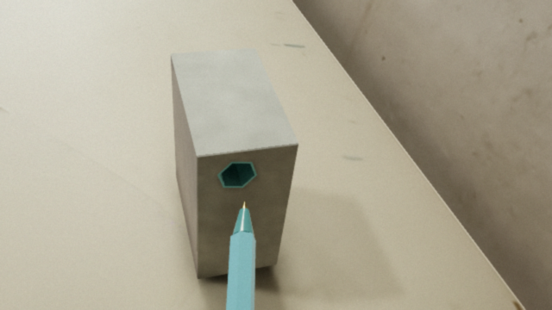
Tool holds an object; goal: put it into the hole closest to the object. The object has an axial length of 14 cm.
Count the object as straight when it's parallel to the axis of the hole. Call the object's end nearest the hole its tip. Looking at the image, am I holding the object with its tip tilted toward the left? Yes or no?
No
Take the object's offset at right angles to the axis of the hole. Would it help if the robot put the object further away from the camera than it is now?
Yes
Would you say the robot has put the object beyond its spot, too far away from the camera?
No
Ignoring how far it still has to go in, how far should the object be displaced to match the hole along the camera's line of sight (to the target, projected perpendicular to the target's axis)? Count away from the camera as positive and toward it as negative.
+5.0 mm
